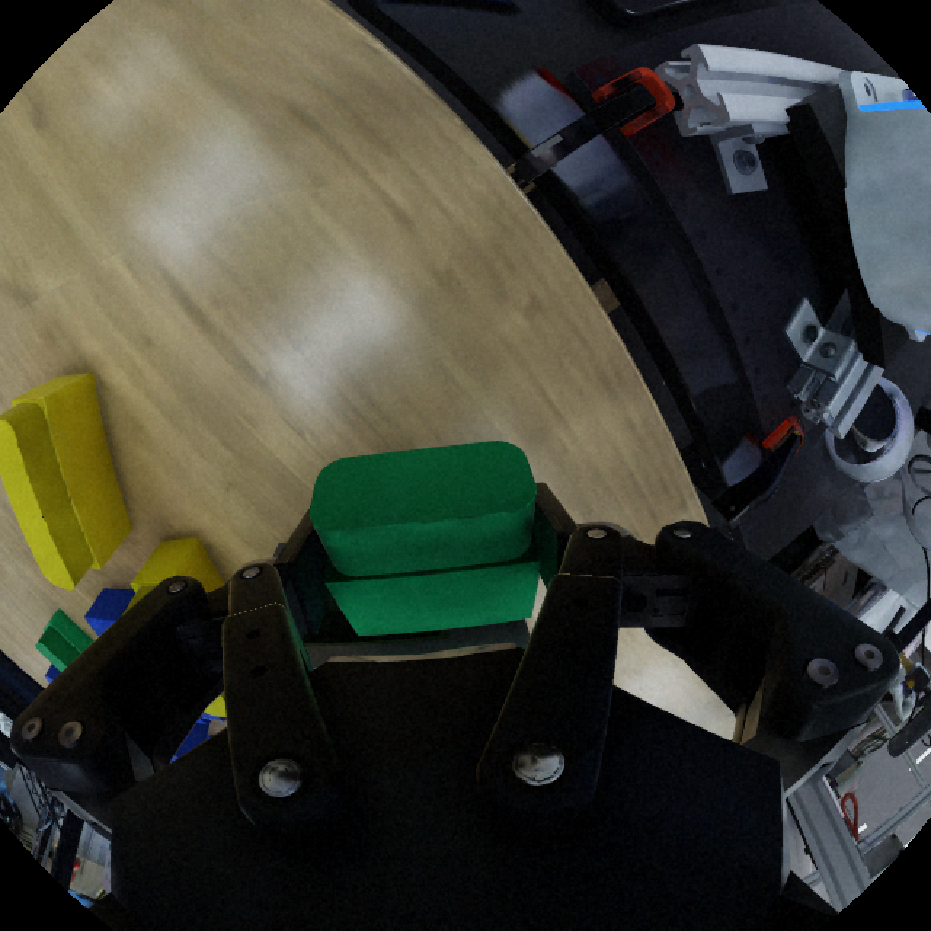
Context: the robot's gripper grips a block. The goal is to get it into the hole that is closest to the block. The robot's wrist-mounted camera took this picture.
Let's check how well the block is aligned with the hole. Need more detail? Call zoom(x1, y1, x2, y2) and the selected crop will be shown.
zoom(170, 310, 670, 810)
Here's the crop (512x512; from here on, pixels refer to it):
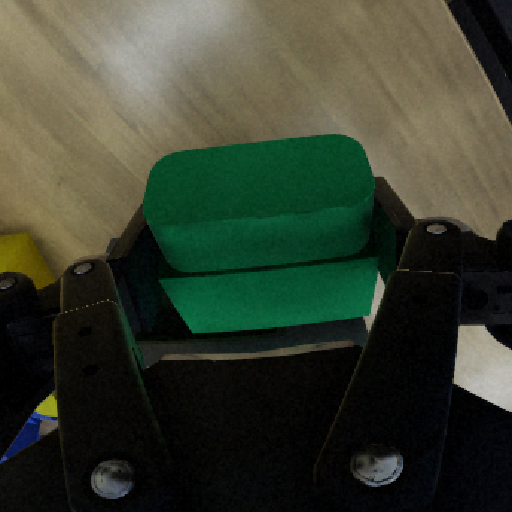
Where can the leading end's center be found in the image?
(276, 289)
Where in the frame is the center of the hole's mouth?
(193, 308)
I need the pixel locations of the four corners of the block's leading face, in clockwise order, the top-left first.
(194, 261), (354, 244), (370, 315), (191, 334)
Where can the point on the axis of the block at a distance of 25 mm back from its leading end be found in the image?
(269, 250)
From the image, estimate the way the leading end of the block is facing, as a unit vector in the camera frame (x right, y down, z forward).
[0.05, 0.74, 0.67]
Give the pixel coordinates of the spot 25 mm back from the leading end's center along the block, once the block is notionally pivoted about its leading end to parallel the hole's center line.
(269, 236)
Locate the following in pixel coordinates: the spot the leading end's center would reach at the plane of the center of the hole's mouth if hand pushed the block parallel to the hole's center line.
(279, 305)
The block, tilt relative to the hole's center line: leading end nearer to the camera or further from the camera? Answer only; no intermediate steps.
Further
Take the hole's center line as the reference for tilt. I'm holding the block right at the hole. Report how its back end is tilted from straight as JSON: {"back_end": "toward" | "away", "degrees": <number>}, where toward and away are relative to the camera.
{"back_end": "toward", "degrees": 14}
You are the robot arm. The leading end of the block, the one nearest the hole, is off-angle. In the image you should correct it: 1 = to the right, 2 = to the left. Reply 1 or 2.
2
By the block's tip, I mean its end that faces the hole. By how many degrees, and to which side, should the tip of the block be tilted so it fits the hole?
4° to the left
